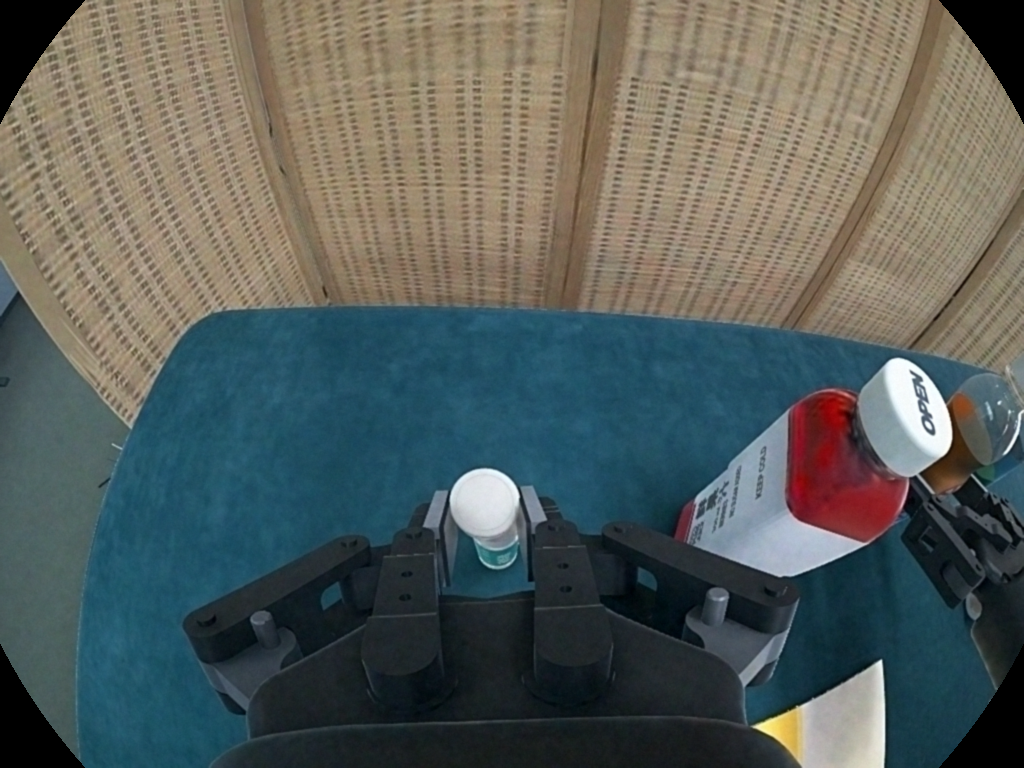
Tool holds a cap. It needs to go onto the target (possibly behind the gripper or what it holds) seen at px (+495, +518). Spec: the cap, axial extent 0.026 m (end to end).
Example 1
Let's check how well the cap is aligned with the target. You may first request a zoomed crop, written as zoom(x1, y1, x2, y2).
zoom(390, 450, 520, 580)
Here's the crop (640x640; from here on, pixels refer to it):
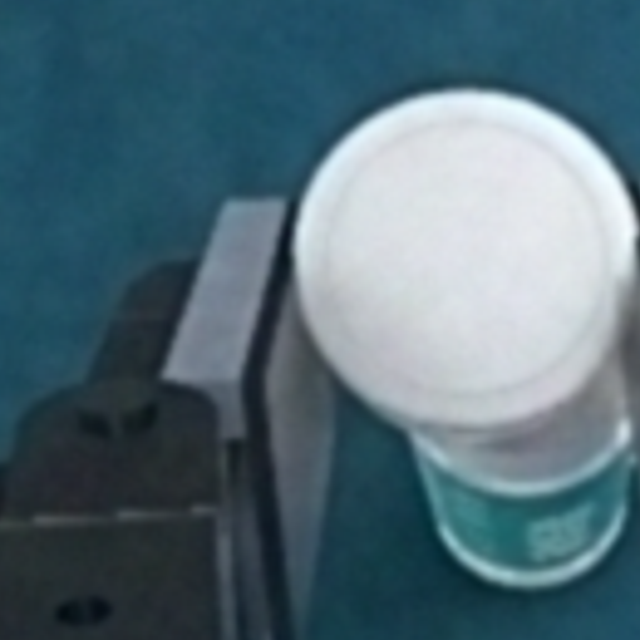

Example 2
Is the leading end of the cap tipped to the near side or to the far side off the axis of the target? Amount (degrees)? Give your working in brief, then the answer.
Leading end at (469, 298)
20 mm back along its center line: (467, 268)
If it were straight, that would be at (457, 224)
The difference has a component of 43.6 px to the near side
At about 12.57 px/mm, that's 43.6 / 12.57 = 3.5 mm
Its top leans asin(3.5 / 20) = 10° that way, so its leading end points to the far side
So: far side, 10°

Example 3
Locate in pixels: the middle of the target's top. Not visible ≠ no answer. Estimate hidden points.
(519, 337)

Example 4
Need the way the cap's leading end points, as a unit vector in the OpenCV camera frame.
[-0.06, 0.42, 0.91]

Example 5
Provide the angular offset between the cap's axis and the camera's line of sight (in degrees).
7°

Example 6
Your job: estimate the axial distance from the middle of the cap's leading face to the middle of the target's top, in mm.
12.9 mm

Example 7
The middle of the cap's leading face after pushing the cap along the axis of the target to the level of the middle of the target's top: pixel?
(475, 337)

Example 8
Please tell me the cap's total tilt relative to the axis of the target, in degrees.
10°
